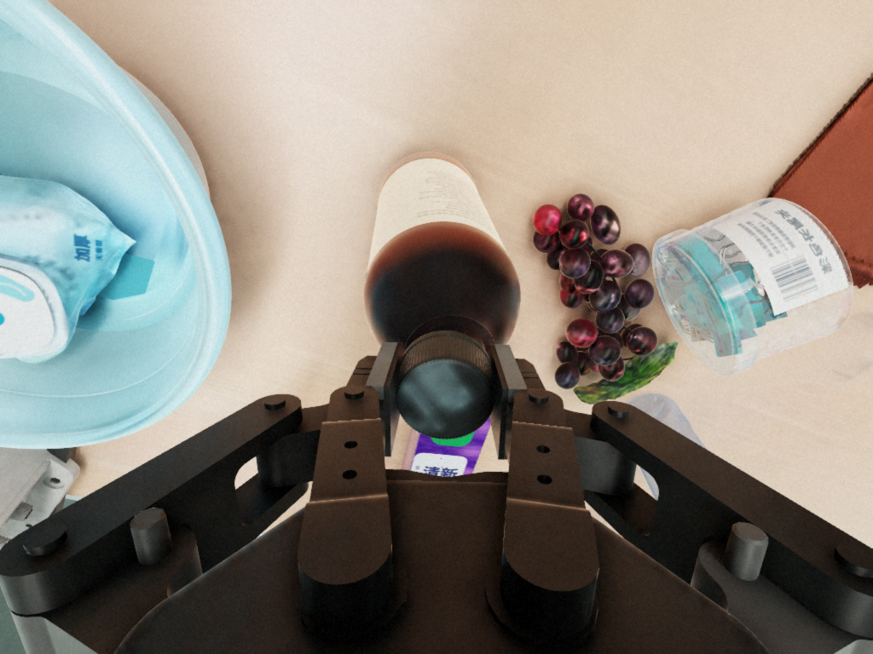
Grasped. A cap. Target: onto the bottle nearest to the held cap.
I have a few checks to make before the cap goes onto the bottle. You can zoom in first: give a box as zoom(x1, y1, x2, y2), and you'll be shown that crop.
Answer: zoom(340, 250, 550, 460)
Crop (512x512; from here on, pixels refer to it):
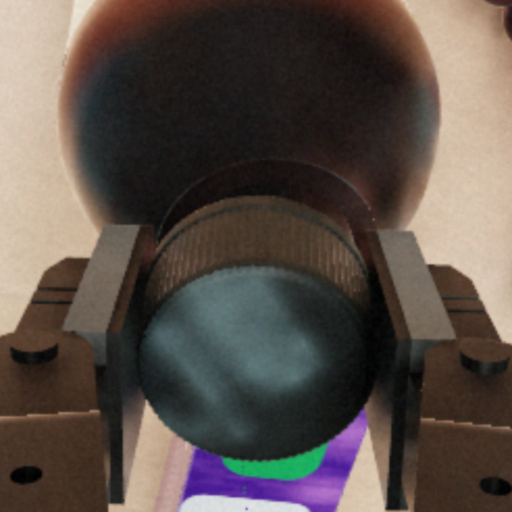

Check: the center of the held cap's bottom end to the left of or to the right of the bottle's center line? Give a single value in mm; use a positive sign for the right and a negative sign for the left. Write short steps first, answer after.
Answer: Leading end at (257, 295), bottle at (268, 255)
Gap along the axis ≈ 9.1 mm
Pushed straight on, it lands at (252, 255)
Its miss has a component of 15.5 px to the left
Scale that way ≈ 6.97 px/mm
Offset = 15.5 / 6.97 = 2.2 mm
So: -2.2

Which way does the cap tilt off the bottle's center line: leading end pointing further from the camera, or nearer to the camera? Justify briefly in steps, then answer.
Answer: If it were straight, the cap would be seen about 39° from end-on
It's seen about 31° from end-on
Its back end leans 39 - 31 = 8° nearer to the camera, so its leading end points further from the camera
So: Further

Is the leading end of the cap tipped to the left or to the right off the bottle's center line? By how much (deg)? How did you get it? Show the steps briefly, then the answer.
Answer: Leading end at (257, 295)
10 mm back along its center line: (256, 336)
If it were straight, that would be at (263, 344)
The difference has a component of 5.3 px to the left
At about 7.76 px/mm, that's 5.3 / 7.76 = 0.7 mm
Its back end leans asin(0.7 / 10) = 4° that way, so its leading end points to the right
So: 4° right
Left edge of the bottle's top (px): (156, 270)
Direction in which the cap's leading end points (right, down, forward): [0.02, -0.43, 0.90]
